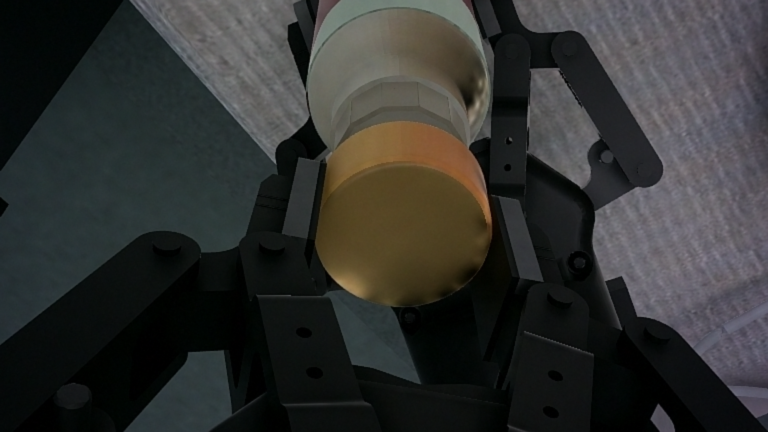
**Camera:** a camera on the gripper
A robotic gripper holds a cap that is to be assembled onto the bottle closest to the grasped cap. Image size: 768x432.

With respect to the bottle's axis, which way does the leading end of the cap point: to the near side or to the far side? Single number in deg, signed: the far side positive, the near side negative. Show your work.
If it were straight, the cap would be seen about 33° from end-on
It's seen about 30° from end-on
Its rear end leans 33 - 30 = 3° to the near side, so its leading end points to the far side
So: +3

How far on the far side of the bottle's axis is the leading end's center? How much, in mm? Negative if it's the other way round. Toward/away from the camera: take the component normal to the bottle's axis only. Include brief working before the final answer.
Leading end at (401, 196), bottle at (401, 166)
Gap along the axis ≈ 13.0 mm
Pushed straight on, it lands at (400, 168)
Its miss has a component of 2.3 px to the far side
Scale that way ≈ 3.36 px/mm
Offset = 2.3 / 3.36 = 0.7 mm
So: +0.7

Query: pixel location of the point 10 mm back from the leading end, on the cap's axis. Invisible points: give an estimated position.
(402, 218)

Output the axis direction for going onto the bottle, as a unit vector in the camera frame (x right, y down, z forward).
[0.00, -0.57, 0.82]

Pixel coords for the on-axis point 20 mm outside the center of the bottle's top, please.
(402, 210)

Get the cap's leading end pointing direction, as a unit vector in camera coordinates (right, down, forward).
[0.00, -0.53, 0.85]

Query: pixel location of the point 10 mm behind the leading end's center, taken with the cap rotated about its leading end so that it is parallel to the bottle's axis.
(402, 220)
